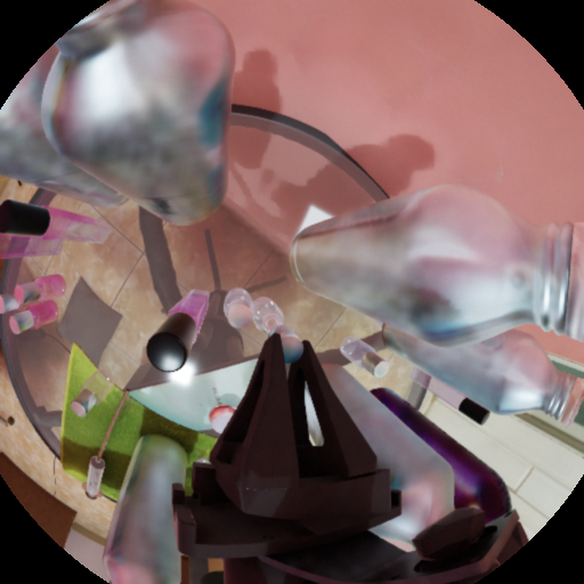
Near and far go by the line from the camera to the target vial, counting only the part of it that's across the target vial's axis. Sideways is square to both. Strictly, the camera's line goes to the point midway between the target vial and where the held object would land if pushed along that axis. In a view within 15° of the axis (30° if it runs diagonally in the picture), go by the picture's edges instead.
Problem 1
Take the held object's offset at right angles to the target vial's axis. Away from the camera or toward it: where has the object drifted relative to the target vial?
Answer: Away from it
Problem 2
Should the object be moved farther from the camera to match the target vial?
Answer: No
